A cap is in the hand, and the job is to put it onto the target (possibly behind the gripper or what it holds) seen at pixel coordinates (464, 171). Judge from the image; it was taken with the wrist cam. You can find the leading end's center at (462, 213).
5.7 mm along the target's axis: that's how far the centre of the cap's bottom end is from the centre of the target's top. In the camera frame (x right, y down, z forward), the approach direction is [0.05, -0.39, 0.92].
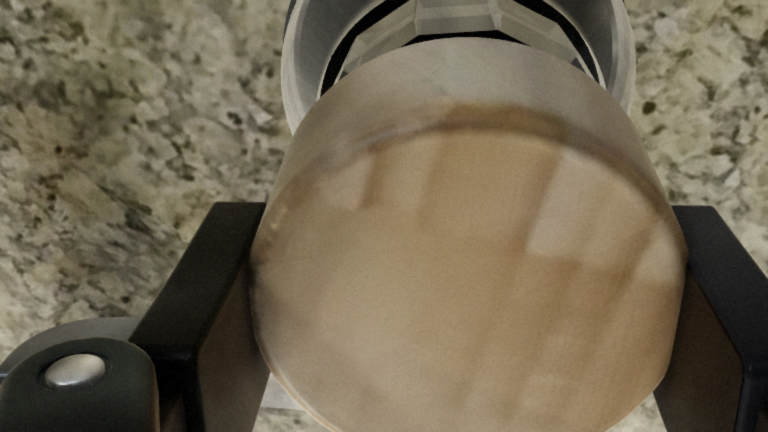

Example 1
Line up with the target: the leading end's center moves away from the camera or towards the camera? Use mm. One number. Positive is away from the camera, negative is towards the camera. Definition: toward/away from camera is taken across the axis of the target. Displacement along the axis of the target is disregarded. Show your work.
Leading end at (462, 213), target at (464, 171)
Gap along the axis ≈ 5.7 mm
Pushed straight on, it lands at (461, 197)
Its miss has a component of 26.1 px away from the camera
Scale that way ≈ 6.73 px/mm
Offset = 26.1 / 6.73 = 3.9 mm
So: -3.9
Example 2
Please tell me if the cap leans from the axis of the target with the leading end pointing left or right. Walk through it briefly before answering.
Leading end at (462, 213)
20 mm back along its center line: (464, 303)
If it were straight, that would be at (467, 283)
The difference has a component of 4.8 px left
At about 8.91 px/mm, that's 4.8 / 8.91 = 0.5 mm
Its tail end leans asin(0.5 / 20) = 1° that way, so its leading end points right
So: right
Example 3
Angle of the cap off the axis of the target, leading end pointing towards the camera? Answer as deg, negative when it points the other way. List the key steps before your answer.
If it were straight, the cap would be seen about 23° from end-on
It's seen about 31° from end-on
Its tail end leans 31 - 23 = 8° away from the camera, so its leading end points towards the camera
So: 8
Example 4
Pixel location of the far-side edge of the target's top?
(475, 308)
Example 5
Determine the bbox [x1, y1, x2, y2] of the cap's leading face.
[279, 34, 652, 356]
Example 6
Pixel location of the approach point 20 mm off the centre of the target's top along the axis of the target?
(469, 230)
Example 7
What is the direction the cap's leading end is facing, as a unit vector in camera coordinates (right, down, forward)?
[0.07, -0.51, 0.86]
